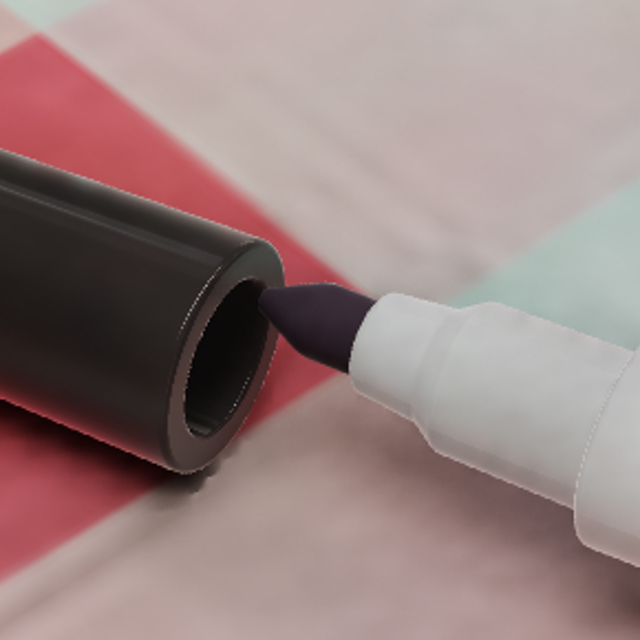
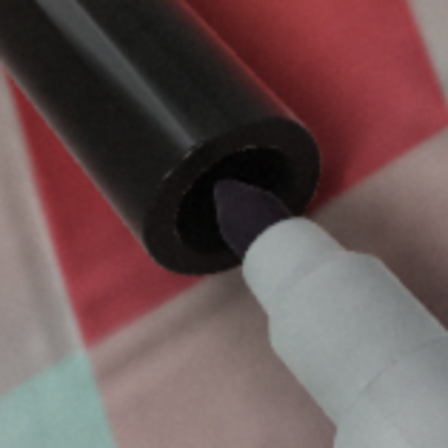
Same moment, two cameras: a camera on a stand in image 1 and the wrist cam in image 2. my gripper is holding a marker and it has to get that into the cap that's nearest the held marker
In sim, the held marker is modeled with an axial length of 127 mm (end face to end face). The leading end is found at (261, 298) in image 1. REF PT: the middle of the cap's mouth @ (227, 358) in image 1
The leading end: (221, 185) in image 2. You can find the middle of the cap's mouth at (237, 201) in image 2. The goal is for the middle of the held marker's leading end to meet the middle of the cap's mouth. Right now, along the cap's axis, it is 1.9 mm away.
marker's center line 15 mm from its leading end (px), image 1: (466, 377)
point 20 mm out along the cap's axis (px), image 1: (496, 462)
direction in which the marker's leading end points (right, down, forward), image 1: [-0.91, -0.36, 0.21]
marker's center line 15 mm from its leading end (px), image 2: (329, 307)
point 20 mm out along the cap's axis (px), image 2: (374, 361)
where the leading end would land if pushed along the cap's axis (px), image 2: (208, 170)
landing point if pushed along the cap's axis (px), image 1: (236, 288)
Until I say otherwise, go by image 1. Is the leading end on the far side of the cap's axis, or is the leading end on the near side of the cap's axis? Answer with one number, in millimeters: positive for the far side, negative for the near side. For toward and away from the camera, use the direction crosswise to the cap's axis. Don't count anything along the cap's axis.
-3
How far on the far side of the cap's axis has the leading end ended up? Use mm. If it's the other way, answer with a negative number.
-3
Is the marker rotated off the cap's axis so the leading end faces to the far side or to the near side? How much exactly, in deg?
1° to the near side
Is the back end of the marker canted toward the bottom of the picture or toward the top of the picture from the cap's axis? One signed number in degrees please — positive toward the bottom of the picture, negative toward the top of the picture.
0
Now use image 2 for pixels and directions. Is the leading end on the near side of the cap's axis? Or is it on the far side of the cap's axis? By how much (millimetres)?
5 mm to the near side
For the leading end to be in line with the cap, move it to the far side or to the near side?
far side
